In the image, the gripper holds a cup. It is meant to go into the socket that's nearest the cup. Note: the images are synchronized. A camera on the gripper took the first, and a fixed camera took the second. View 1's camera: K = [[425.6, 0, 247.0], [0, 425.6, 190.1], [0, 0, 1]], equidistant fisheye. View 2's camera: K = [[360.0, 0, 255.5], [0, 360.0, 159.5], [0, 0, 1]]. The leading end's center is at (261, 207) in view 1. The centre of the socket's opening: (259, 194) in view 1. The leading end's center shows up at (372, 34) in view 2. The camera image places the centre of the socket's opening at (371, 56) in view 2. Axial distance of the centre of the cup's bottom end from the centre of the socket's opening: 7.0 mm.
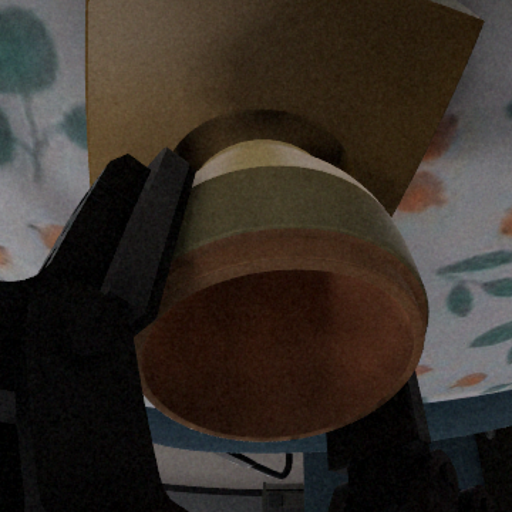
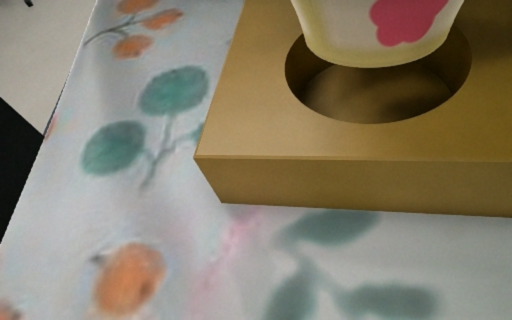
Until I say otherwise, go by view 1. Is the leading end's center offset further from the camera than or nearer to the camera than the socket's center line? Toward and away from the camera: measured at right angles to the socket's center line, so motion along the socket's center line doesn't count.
Nearer

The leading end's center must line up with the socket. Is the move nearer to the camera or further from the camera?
Further

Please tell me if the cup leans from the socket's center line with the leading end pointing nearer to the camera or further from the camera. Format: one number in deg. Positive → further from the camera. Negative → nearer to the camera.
11

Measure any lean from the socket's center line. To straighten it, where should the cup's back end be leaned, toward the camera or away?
It should be leaned away from the camera.

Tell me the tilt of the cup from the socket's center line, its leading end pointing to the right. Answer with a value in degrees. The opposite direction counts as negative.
-4

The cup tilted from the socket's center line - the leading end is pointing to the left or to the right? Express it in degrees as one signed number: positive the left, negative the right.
4
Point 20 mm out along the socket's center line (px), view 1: (258, 245)
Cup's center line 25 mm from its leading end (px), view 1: (267, 264)
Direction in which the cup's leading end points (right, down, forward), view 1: [-0.03, -0.48, 0.88]
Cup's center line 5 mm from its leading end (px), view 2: (373, 18)
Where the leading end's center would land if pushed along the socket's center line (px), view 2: (372, 53)
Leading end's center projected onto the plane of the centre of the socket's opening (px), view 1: (261, 190)

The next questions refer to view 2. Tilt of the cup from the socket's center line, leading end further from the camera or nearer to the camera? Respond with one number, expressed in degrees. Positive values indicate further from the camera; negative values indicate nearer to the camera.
-12

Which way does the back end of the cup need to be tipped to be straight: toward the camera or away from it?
The back end needs to be tipped toward the camera.

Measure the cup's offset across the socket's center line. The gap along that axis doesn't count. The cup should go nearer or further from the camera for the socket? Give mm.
Nearer, 1.4 mm.
